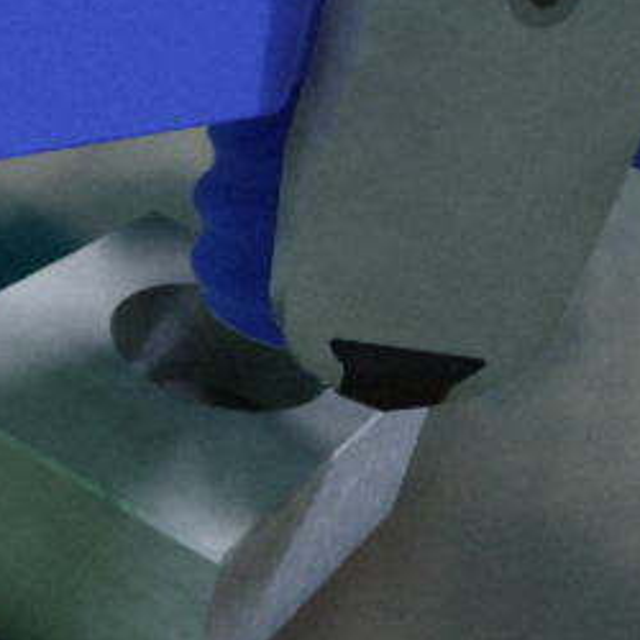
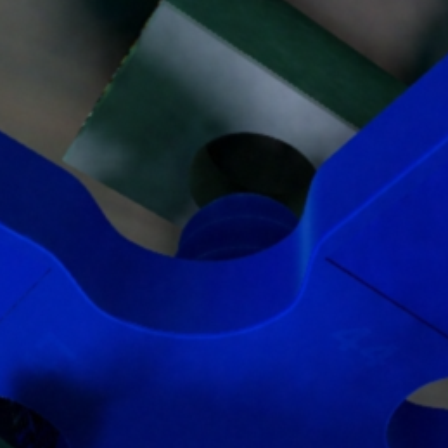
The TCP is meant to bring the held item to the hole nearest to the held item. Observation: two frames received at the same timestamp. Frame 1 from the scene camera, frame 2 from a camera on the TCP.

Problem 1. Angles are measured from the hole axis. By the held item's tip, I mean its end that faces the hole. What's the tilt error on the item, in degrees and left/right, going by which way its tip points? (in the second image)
7° left

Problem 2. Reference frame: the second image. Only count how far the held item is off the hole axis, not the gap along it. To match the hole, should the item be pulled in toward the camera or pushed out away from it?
Pulled in

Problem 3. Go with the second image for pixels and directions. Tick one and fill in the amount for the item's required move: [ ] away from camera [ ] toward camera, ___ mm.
Toward camera, 5 mm

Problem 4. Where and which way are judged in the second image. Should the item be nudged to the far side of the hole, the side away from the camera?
No
